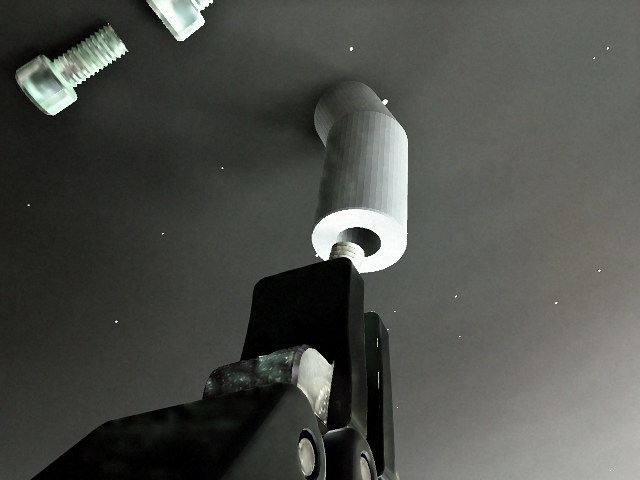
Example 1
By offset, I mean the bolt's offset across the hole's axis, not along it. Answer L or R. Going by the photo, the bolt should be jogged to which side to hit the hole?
R
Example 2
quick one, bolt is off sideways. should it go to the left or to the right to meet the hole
to the right
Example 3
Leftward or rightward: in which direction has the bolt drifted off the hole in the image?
Leftward
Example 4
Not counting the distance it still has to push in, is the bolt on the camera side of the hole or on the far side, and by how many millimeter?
On the camera side, 2.1 mm.
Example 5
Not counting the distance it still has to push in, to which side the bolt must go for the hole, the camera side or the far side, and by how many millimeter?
To the far side, 2.1 mm.
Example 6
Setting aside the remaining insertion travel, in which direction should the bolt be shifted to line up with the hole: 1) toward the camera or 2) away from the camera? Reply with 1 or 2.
2
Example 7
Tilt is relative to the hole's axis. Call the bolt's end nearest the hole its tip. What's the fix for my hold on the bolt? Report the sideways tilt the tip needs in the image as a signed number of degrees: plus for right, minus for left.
-7°
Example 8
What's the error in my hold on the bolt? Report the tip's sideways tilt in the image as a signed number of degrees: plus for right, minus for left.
7°
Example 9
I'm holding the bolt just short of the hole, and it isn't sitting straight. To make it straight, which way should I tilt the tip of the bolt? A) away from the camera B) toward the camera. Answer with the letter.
A
